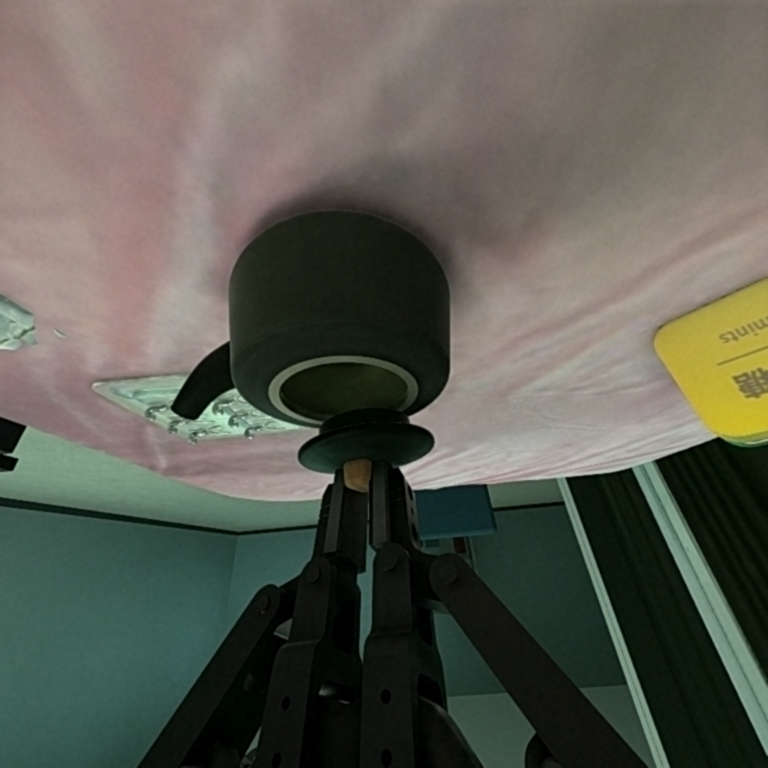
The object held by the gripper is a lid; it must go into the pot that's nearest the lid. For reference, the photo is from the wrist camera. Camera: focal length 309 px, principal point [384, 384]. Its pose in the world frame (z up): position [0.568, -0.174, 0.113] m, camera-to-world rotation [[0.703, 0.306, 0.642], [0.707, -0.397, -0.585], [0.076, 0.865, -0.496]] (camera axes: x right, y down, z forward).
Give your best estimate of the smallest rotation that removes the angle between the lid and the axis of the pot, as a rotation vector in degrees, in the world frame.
[3, -2, 0]
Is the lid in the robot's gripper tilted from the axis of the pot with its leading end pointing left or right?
Left
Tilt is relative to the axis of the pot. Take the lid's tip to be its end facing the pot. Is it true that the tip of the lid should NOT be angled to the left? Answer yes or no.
yes
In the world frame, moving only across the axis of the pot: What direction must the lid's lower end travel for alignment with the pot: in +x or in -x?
-x
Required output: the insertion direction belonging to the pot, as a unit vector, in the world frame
[0.00, 0.00, -1.00]
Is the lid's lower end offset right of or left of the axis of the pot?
Right
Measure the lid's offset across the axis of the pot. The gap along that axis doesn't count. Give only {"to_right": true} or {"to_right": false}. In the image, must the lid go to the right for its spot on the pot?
{"to_right": false}
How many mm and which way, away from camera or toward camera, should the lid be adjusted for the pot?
24.6 mm toward the camera.
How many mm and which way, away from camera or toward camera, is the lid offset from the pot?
24.6 mm away from the camera.
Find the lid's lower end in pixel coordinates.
[365, 427]
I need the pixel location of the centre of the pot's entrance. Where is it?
[345, 398]
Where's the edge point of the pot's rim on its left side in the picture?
[280, 400]
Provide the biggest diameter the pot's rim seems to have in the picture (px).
130
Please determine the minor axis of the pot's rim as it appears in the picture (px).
60
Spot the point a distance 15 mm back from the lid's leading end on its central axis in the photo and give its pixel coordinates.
[368, 459]
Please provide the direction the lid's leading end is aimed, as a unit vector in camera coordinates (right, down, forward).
[-0.13, -0.86, 0.50]
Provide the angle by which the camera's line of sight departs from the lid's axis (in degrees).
68
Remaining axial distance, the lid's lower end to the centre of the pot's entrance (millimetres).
3.1 mm
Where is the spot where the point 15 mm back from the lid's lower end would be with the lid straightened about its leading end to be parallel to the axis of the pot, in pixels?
[366, 459]
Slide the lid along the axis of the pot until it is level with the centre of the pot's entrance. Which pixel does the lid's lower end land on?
[364, 421]
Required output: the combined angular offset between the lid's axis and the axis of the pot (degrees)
3
